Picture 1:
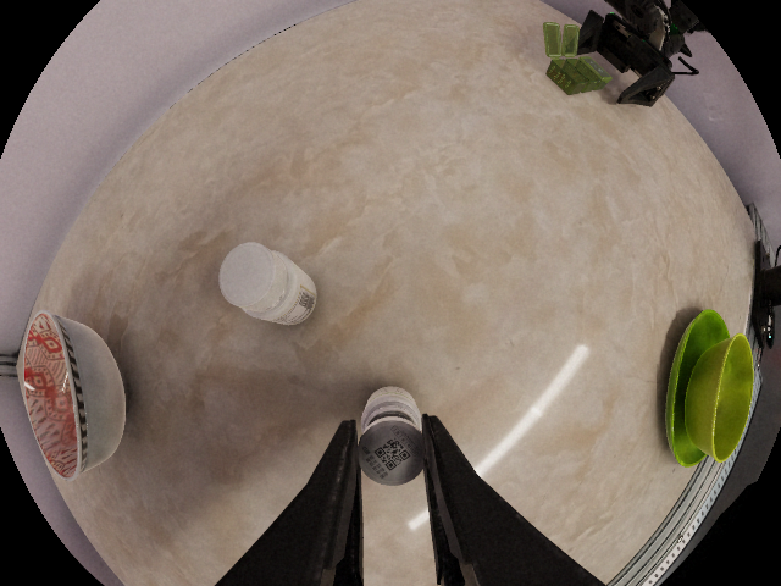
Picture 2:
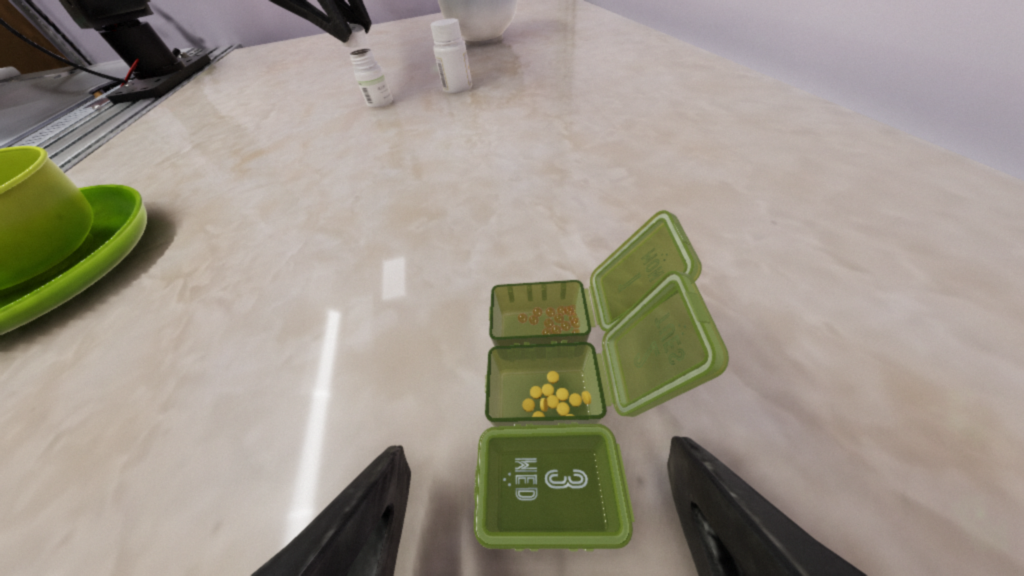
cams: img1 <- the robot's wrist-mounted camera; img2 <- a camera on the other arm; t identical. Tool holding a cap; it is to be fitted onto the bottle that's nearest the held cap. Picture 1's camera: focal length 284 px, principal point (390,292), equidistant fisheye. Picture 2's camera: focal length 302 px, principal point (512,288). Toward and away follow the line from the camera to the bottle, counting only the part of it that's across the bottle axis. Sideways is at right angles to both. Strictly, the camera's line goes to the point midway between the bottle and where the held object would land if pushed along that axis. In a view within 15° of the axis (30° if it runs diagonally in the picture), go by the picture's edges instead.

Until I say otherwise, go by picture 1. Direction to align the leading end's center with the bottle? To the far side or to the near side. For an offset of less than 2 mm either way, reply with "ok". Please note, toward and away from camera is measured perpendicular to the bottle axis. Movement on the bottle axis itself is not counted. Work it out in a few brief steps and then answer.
Picture 1: leading end at (392,448), bottle at (391,435)
Picture 2: leading end at (354,42), bottle at (360,51)
Let g be the gap along the axis, d the offset away from picture 1's camera, and s the offset to the right in picture 1
s ≈ 0.0 mm
In picture 1 it looks 5.3 mm out along the axis: 0.31 g + 0.95 d = 5.3
In picture 2 it looks 7.8 mm out along the axis: 0.98 g + 0.14 d - 0.11 s = 7.8
Solving: g = 7.5 mm, d = 3.1 mm
Answer: near side
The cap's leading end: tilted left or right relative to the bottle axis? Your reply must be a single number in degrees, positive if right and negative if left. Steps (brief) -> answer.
Leading end at (392,448)
10 mm back along its center line: (392,453)
If it were straight, that would be at (392,457)
The difference has a component of 0.1 px left
At about 2.81 px/mm, that's 0.1 / 2.81 = 0.0 mm
Its back end leans asin(0.0 / 10) = 0° that way
Answer: 0
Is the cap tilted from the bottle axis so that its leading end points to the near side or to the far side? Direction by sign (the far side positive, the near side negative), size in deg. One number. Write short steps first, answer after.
If it were straight, the cap would be seen about 21° from end-on
It's seen about 10° from end-on
Its back end leans 21 - 10 = 11° to the near side, so its leading end points to the far side
Answer: 11
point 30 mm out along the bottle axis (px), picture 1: (392,463)
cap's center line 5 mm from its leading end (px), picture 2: (352,36)
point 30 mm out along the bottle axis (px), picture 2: (344,12)
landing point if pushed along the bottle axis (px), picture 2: (358,51)
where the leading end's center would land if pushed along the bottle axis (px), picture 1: (392,442)
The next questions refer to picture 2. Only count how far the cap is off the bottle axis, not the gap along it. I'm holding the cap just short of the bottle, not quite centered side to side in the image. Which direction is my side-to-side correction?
Rightward.
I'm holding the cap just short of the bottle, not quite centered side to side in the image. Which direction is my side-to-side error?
Leftward.
